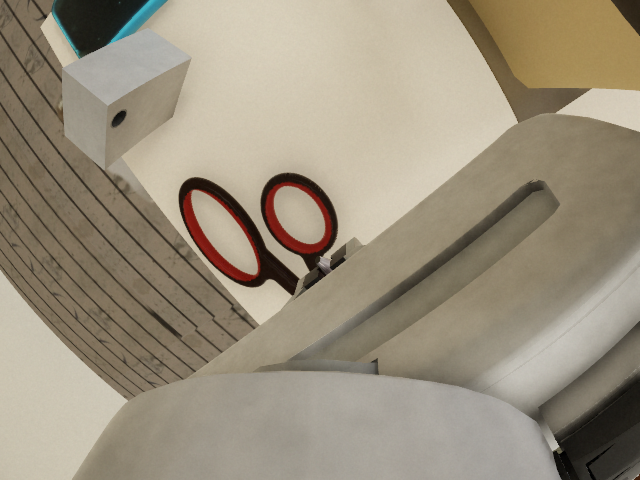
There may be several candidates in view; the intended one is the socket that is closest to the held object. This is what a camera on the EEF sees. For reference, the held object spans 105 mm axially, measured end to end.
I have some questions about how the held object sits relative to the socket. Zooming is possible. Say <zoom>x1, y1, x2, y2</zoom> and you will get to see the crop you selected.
<zoom>40, 40, 370, 370</zoom>
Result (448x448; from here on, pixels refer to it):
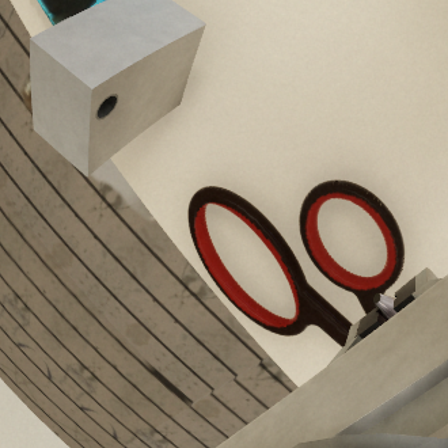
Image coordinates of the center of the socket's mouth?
(107, 106)
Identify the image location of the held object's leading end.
(376, 298)
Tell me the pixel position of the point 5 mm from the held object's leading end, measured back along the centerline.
(385, 304)
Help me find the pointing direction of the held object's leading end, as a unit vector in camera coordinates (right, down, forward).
[-0.60, -0.44, -0.66]
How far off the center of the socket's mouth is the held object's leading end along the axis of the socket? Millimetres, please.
116.0 mm
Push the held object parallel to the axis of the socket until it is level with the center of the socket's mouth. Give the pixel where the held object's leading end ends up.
(112, 94)
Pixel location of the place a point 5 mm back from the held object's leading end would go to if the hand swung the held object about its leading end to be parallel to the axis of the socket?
(388, 306)
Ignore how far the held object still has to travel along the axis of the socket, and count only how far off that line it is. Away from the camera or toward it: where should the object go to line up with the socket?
Away from it
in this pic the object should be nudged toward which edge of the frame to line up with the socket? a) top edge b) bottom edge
b
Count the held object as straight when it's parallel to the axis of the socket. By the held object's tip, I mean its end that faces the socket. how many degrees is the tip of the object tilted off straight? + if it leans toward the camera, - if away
+30°
